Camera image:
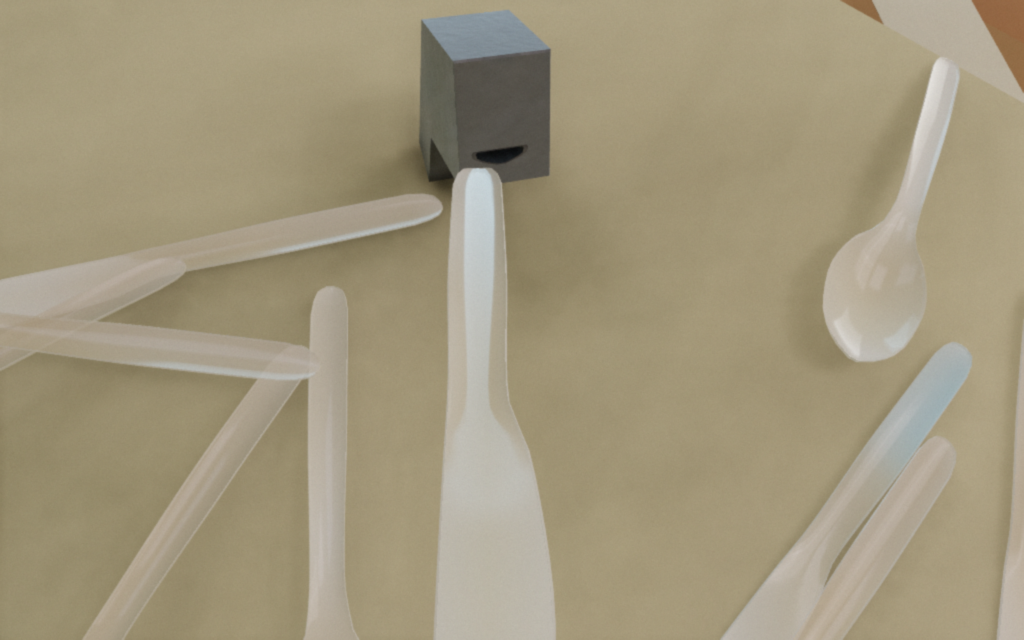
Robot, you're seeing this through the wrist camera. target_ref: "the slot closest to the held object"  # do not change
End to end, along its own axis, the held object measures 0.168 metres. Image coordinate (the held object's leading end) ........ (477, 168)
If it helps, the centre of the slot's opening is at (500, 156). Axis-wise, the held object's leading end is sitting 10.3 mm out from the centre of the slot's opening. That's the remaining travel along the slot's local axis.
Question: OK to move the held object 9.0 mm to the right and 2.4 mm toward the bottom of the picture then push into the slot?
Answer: Not yet. Tilt the held object's rear end 15° to the right, pivoting on its leading end. Then make that move, and slide it straight in.
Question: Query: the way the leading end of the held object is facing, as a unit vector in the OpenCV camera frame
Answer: [-0.04, -0.60, 0.80]
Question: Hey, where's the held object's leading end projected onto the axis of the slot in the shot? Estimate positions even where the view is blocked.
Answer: (511, 172)
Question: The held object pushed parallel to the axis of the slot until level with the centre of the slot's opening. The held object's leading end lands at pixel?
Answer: (466, 152)
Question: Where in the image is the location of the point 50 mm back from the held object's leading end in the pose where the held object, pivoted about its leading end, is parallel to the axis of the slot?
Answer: (541, 271)
